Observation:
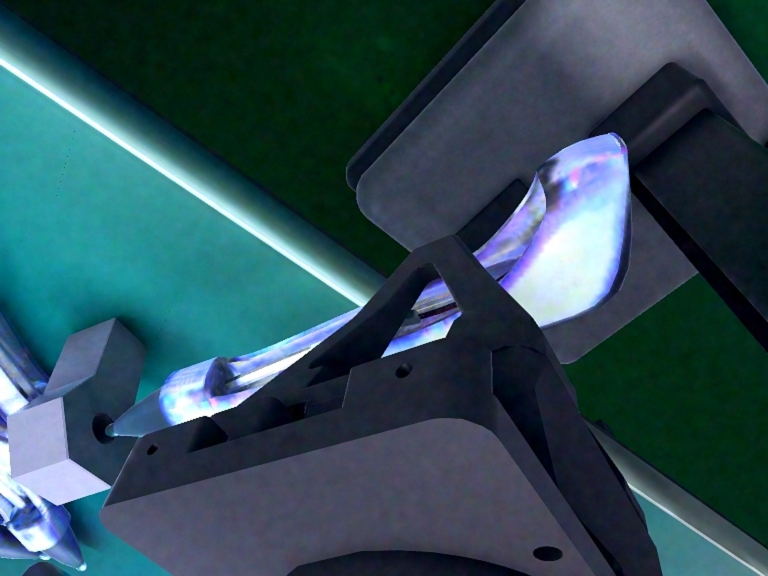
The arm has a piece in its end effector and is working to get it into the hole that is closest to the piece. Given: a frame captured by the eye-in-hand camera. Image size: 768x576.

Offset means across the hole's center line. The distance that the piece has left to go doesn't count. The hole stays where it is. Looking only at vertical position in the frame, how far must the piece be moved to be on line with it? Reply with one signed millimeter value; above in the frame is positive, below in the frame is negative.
+2 mm
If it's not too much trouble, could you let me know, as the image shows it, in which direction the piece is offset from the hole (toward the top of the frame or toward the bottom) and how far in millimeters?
Toward the bottom of the frame, 2 mm
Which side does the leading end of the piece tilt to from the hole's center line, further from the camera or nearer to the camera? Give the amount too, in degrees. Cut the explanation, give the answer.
further, 8°
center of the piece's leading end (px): (108, 431)
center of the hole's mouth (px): (104, 428)
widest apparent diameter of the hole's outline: 33 px
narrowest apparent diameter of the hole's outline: 23 px
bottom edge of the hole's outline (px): (109, 444)
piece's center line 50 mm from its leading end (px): (221, 387)
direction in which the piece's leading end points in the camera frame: [-0.87, 0.36, 0.33]
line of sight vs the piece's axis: 44°
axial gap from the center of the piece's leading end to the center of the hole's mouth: 1 mm
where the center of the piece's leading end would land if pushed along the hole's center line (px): (105, 432)
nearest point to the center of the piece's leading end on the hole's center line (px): (106, 427)
